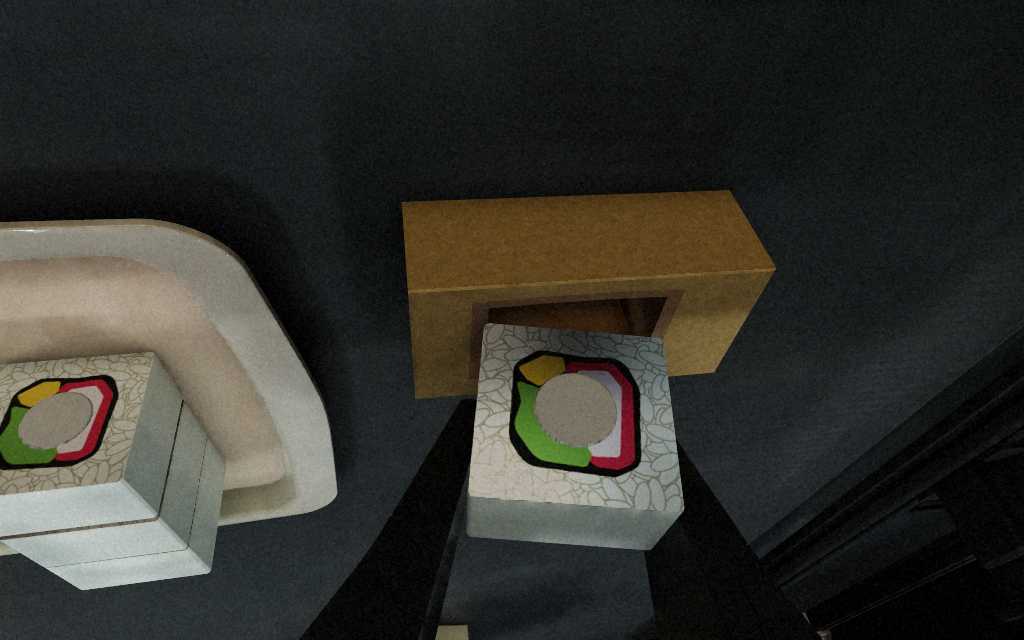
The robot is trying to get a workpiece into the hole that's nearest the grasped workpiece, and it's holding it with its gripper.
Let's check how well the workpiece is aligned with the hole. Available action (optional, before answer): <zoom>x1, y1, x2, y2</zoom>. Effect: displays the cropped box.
<zoom>360, 140, 770, 550</zoom>
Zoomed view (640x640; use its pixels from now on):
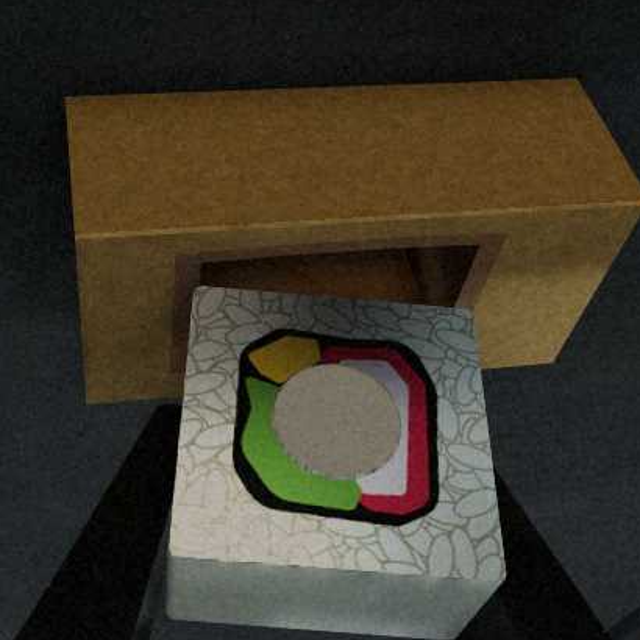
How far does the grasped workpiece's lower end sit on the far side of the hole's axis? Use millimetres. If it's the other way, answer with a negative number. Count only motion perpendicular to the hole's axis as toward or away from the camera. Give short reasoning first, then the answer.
Leading end at (322,341), hole at (330,306)
Gap along the axis ≈ 8.5 mm
Pushed straight in, it lands at (310,294)
Its miss has a component of 16.8 px to the near side
Scale that way ≈ 3.92 px/mm
Offset = 16.8 / 3.92 = 4.3 mm
=> -4.3
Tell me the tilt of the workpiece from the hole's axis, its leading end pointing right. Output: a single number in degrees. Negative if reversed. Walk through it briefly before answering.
Leading end at (322,341)
30 mm back along its center line: (324,542)
If it were straight, that would be at (375,538)
The difference has a component of 50.5 px left
At about 8.12 px/mm, that's 50.5 / 8.12 = 6.2 mm
Its back end leans asin(6.2 / 30) = 12° that way, so its leading end points right
=> 12
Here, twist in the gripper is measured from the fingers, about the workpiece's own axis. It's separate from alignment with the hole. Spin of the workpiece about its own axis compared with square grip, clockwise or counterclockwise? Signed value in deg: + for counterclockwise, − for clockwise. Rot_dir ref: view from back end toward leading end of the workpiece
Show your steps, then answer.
Across its leading end, its midline runs from (191,329) to (453,352)
Square in the fingers, that would run from (191,329) to (453,352)
So it's rolled about 0°
=> 0
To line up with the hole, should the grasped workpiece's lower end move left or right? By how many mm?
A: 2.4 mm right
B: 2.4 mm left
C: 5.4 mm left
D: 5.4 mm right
A
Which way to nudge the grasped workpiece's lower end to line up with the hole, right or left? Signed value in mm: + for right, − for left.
2.4
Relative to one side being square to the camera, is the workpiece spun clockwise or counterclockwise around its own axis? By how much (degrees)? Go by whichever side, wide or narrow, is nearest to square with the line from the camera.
Clockwise, 9 degrees
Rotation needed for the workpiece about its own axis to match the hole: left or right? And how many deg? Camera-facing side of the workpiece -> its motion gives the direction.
Right, 1 degree
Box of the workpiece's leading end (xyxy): [188, 284, 473, 390]
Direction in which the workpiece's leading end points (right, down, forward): [0.05, -0.79, 0.61]
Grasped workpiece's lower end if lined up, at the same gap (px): (343,352)
